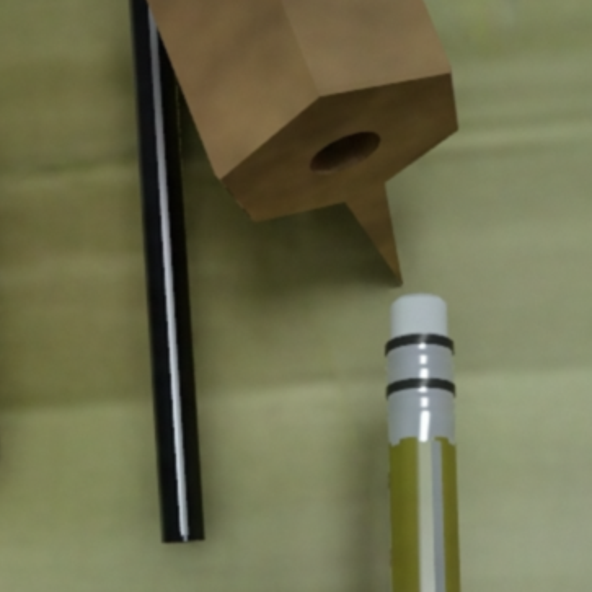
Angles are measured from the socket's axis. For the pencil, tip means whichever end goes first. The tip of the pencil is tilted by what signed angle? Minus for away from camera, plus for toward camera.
-9°
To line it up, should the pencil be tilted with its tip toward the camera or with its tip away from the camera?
Tilt it 9° with its tip toward the camera.
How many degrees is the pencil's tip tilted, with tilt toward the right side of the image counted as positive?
19°
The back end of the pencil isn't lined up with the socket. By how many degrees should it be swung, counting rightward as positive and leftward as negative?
+19°
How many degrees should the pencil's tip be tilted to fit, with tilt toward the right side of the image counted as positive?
-19°
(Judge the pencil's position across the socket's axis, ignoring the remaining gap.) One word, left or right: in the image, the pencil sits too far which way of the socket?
right
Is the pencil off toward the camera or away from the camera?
away from the camera
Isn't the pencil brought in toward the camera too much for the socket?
No
